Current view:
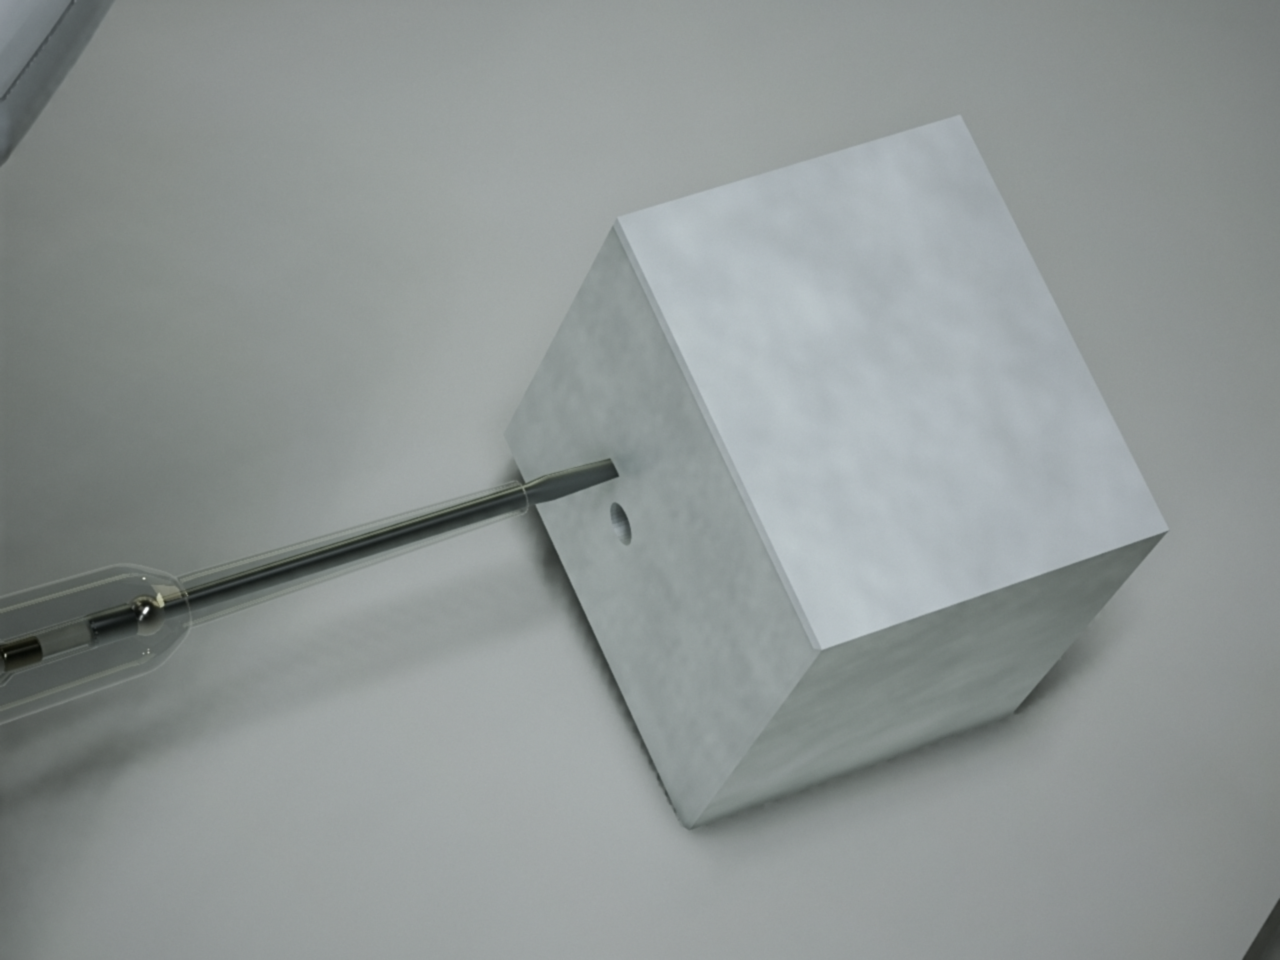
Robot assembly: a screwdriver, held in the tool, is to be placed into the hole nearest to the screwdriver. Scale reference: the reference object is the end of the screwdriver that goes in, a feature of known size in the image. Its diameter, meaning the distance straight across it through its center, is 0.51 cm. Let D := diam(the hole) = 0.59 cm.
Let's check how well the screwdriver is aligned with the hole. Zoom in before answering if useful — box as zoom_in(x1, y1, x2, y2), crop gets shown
zoom_in(390, 290, 710, 610)
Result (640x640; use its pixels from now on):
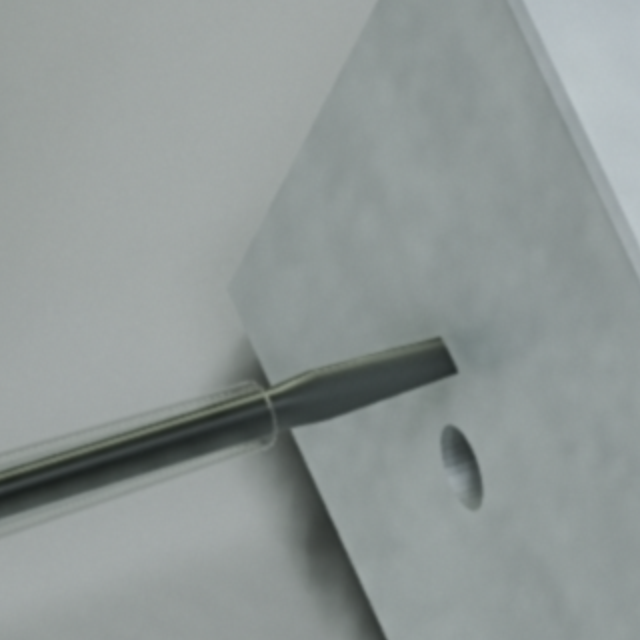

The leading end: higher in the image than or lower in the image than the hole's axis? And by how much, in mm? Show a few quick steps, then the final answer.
Leading end at (448, 354), hole at (461, 468)
Gap along the axis ≈ 0.7 mm
Pushed straight in, it lands at (458, 351)
Its miss has a component of 111.7 px toward the top of the picture
Scale that way ≈ 15.59 px/mm
Offset = 111.7 / 15.59 = 7.2 mm
Final answer: Higher, 7.2 mm

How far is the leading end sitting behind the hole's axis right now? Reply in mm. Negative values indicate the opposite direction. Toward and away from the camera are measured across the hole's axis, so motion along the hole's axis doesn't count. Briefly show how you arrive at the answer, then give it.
Leading end at (448, 354), hole at (461, 468)
Gap along the axis ≈ 0.7 mm
Pushed straight in, it lands at (458, 351)
Its miss has a component of 32.2 px toward the viewer
Scale that way ≈ 5.81 px/mm
Offset = 32.2 / 5.81 = 5.5 mm
Final answer: -5.5

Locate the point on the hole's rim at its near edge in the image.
(478, 463)

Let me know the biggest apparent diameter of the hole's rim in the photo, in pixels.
91 px

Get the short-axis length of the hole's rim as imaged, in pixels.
33 px

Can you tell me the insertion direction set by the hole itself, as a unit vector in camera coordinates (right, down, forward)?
[0.88, -0.28, 0.38]

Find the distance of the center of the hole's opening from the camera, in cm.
60.6 cm

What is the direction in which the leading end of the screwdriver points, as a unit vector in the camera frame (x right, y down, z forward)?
[0.87, -0.28, 0.40]
